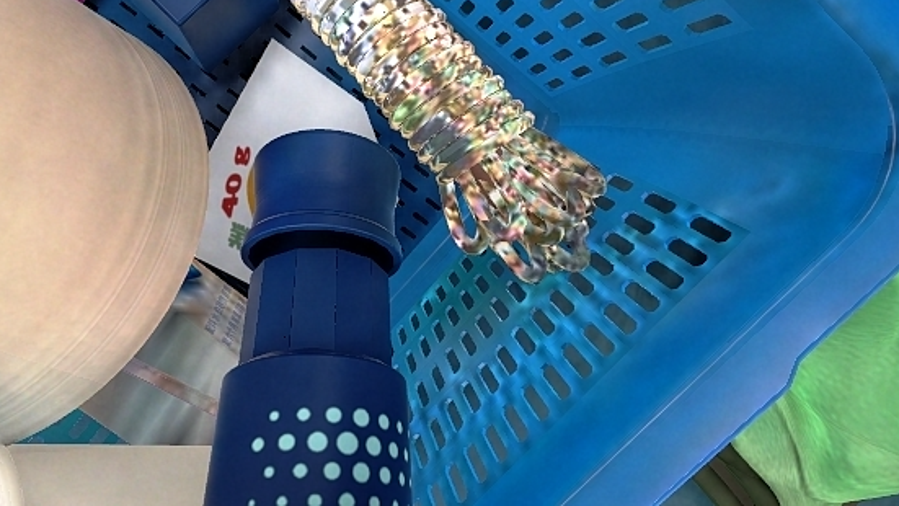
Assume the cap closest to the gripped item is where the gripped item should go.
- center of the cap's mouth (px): [322, 262]
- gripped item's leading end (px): [321, 283]
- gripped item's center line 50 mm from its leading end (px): [312, 463]
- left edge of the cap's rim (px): [248, 258]
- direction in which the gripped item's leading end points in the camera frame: [-0.02, -0.81, 0.58]
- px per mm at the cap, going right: 3.4
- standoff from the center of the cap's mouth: 0.47 cm
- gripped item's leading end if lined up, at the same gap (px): [321, 276]
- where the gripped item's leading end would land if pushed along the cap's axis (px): [321, 268]
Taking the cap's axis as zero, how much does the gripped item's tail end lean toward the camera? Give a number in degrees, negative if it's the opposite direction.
7.0
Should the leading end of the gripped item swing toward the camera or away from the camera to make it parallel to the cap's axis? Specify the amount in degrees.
toward, 7.0°
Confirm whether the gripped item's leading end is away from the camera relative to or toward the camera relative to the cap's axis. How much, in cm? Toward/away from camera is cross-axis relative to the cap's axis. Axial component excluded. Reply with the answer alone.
away, 0.52 cm
